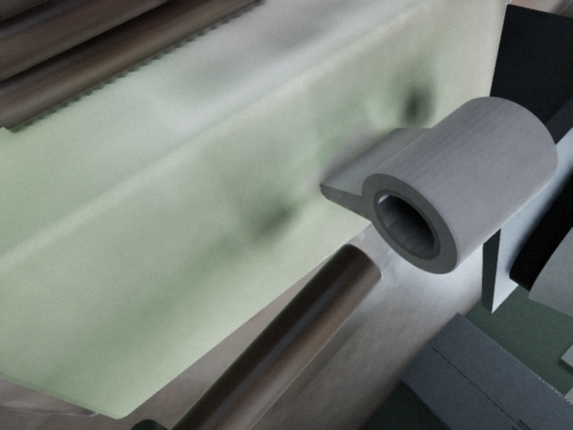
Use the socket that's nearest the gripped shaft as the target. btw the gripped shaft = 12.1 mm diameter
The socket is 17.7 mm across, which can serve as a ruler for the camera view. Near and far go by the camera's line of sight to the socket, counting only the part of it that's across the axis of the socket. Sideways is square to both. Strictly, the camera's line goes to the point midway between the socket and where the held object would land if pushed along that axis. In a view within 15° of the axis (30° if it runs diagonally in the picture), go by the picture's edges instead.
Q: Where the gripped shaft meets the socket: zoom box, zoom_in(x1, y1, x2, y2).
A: zoom_in(190, 110, 460, 380)
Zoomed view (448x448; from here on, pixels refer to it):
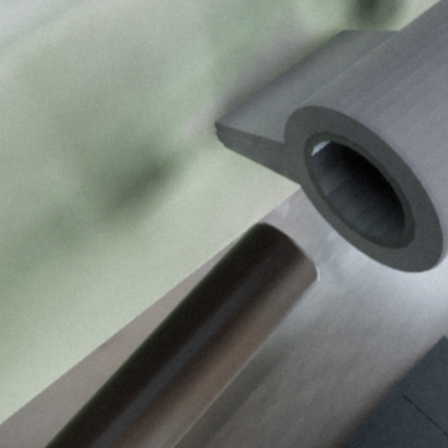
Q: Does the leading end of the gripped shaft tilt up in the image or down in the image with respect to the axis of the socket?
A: up
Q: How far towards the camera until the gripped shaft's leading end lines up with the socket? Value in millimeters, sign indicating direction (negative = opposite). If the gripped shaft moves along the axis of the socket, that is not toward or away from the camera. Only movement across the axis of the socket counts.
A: -0.2
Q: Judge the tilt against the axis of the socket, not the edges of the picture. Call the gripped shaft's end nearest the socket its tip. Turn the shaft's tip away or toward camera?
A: away
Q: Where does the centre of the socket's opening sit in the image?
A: (355, 191)
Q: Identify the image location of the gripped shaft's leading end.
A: (288, 248)
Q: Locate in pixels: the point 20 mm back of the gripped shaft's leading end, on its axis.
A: (193, 354)
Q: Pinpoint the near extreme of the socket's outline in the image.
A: (380, 171)
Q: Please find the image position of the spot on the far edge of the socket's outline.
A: (335, 208)
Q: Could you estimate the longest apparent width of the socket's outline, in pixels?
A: 122
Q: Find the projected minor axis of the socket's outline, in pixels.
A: 57
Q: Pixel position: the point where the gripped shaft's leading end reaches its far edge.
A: (280, 255)
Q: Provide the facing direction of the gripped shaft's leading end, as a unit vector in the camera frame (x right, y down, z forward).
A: [0.69, -0.69, 0.22]
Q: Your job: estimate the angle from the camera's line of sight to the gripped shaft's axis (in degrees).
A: 74
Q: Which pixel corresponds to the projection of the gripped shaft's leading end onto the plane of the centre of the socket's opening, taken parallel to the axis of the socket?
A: (357, 192)
